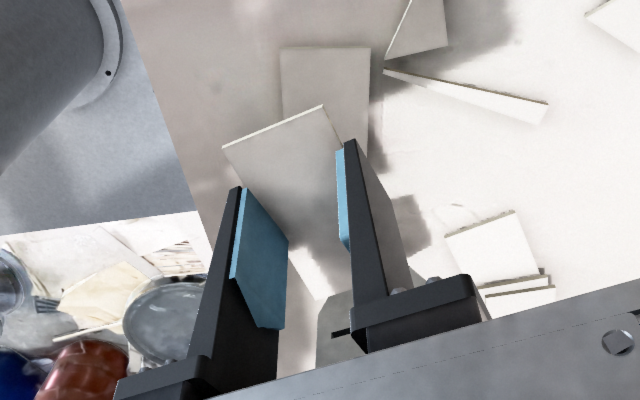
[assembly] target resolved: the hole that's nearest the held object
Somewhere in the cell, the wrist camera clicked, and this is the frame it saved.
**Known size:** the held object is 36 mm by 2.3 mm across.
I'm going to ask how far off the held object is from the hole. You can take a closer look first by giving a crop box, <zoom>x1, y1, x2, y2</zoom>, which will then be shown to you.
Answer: <zoom>150, 20, 500, 370</zoom>
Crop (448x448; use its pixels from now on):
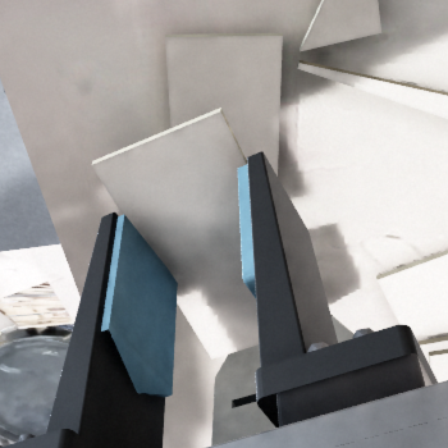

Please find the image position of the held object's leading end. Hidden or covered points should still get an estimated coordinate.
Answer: (266, 339)

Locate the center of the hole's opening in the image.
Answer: (285, 389)

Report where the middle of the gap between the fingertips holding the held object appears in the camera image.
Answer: (206, 227)

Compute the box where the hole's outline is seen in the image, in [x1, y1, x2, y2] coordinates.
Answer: [231, 369, 340, 408]

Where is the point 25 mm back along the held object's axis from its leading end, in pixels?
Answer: (232, 277)

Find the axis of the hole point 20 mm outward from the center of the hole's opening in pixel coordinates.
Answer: (261, 347)

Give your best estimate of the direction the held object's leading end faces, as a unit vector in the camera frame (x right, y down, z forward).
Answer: [0.42, 0.77, 0.48]

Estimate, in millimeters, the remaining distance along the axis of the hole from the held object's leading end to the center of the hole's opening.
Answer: 25.3 mm

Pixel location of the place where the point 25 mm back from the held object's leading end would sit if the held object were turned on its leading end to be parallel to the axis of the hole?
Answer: (233, 278)

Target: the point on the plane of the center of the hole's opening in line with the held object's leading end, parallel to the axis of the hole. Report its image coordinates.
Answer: (297, 393)

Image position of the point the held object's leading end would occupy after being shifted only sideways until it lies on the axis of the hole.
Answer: (254, 335)

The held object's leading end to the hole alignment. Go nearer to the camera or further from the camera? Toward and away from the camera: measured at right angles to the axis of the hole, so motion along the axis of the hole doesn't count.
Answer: Further

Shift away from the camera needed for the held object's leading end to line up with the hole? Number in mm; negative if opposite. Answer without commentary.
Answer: 4.3

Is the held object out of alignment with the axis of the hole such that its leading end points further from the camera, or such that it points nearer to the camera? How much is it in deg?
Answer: 2° nearer

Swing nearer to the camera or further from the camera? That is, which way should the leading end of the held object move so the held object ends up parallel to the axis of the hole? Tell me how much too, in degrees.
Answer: 2° further

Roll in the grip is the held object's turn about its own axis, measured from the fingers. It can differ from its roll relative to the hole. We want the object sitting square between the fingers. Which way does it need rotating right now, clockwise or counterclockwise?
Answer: It needs rotating clockwise, by 2°.

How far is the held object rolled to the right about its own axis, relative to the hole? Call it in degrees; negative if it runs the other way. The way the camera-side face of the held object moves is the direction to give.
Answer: 0

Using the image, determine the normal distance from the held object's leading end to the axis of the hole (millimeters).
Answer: 5.1
